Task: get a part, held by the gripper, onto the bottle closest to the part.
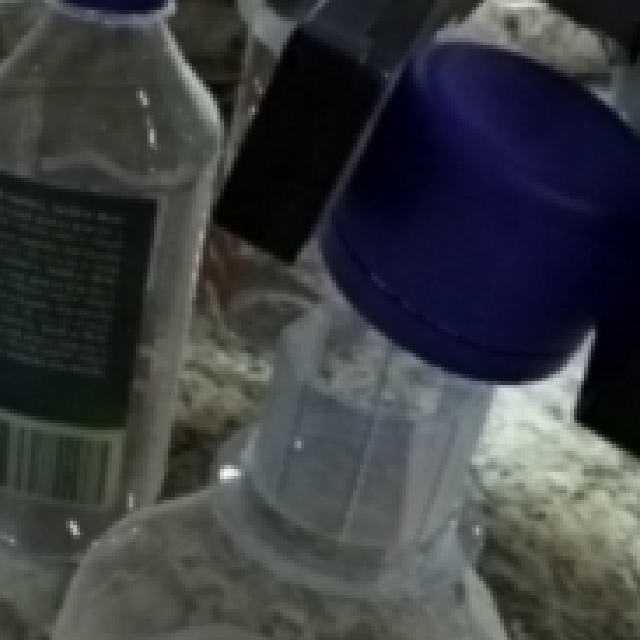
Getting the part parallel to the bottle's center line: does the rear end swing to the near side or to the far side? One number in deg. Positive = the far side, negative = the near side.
+8

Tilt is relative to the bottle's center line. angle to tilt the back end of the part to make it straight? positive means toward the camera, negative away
-8°

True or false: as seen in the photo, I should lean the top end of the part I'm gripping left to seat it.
True

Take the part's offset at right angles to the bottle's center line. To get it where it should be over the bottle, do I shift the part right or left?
left

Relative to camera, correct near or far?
Far

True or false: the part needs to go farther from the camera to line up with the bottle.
True
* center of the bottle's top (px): [388, 359]
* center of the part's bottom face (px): [450, 278]
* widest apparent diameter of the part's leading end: 290 px
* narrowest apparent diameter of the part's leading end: 158 px
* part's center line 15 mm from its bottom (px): [518, 164]
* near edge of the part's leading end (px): [423, 363]
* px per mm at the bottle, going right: 9.3
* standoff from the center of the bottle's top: 12 mm
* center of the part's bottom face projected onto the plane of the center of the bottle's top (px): [421, 378]
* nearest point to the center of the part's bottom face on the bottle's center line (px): [416, 260]
